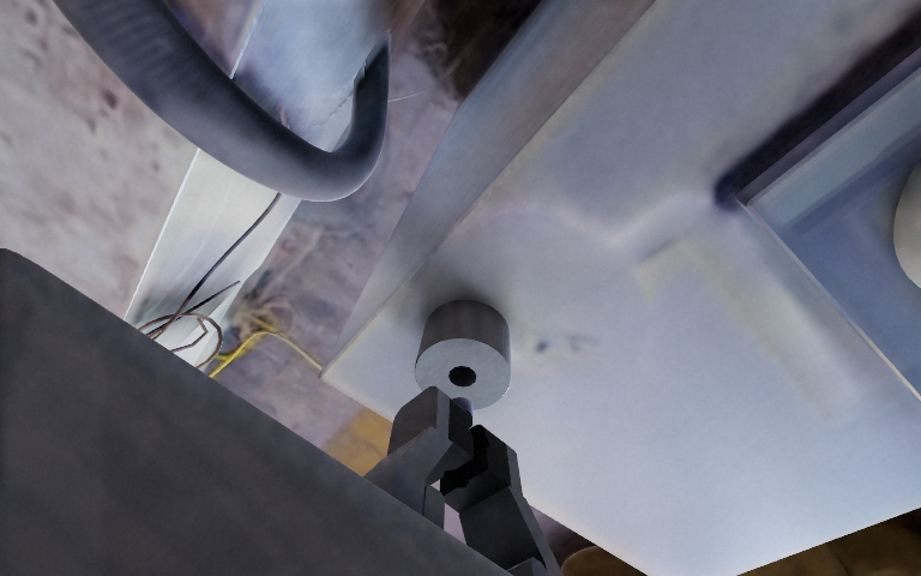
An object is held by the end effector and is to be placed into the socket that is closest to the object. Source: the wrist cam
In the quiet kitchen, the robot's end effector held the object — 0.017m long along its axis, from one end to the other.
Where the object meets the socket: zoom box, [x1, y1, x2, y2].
[420, 340, 540, 460]
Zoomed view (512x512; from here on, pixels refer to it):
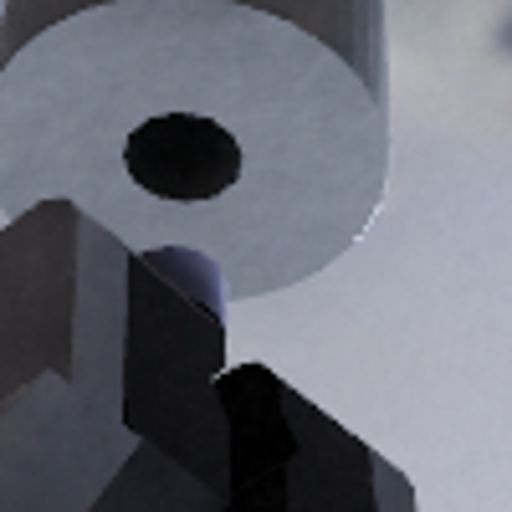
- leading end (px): (173, 285)
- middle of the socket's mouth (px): (182, 158)
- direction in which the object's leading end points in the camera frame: [0.04, -0.50, 0.87]
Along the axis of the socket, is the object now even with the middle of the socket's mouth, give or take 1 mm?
no
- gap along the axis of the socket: 15.4 mm
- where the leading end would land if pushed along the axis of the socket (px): (187, 142)
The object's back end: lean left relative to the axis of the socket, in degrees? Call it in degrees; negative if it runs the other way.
-2
